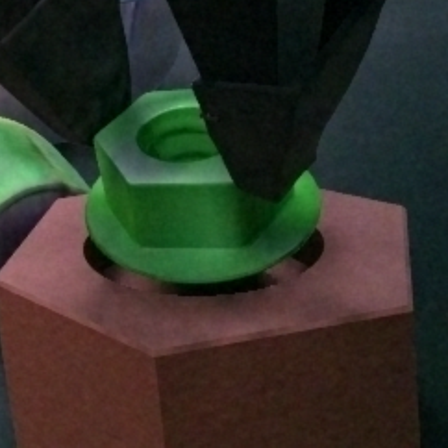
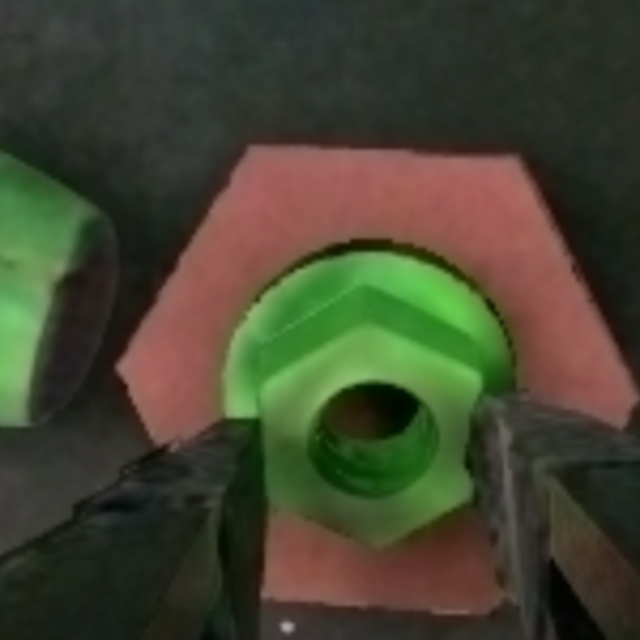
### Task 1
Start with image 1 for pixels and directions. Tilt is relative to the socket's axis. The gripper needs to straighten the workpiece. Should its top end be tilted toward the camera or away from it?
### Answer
away

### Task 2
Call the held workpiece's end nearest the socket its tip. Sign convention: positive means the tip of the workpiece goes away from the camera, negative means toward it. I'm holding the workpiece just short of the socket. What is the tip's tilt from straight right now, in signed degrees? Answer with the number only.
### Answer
17

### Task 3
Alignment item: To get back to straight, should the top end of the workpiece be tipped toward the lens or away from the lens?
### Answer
The top end should be tipped 17° away from the lens.

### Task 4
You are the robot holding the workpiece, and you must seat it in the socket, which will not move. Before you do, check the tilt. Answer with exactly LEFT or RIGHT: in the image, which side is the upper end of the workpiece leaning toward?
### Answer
LEFT

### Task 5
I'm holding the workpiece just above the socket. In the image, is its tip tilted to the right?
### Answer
Yes

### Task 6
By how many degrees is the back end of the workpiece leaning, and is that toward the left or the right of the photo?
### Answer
2°, toward the left.
